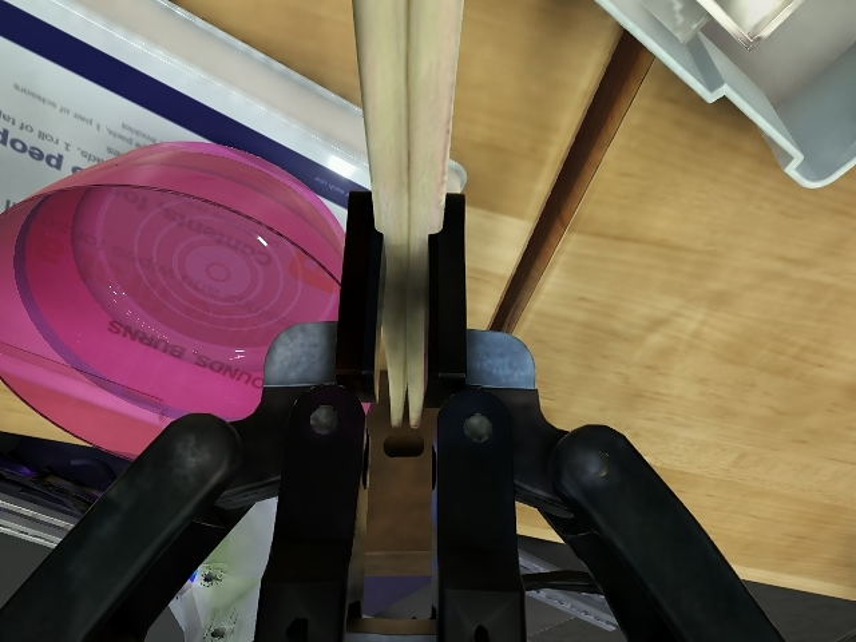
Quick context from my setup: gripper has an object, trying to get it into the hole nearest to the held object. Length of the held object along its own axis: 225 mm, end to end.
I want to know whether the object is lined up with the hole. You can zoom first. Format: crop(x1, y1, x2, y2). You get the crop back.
crop(320, 350, 460, 490)
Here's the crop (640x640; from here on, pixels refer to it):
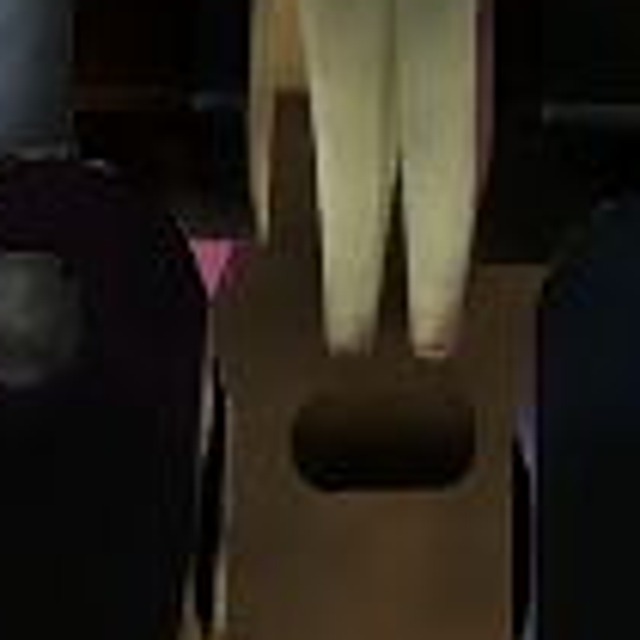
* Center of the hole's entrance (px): (383, 440)
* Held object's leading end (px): (392, 341)
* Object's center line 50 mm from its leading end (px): (397, 137)
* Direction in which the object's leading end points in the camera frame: [-0.04, 0.41, 0.91]
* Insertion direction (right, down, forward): [0.04, 0.55, 0.84]
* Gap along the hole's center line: 1.6 mm
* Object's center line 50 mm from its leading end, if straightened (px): (337, 31)
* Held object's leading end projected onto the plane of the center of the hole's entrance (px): (393, 349)
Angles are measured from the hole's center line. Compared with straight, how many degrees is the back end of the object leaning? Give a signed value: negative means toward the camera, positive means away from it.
-10°
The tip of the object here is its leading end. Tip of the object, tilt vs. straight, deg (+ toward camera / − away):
-10°
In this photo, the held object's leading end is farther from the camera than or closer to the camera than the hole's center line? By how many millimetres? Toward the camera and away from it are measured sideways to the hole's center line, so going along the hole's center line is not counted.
Farther, 7.5 mm
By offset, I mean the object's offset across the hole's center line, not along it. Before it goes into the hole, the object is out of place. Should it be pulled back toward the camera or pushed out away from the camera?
Pulled back
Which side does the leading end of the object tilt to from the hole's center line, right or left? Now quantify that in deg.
Left, 3°
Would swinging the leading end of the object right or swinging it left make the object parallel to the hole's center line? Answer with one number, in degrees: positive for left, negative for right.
-3
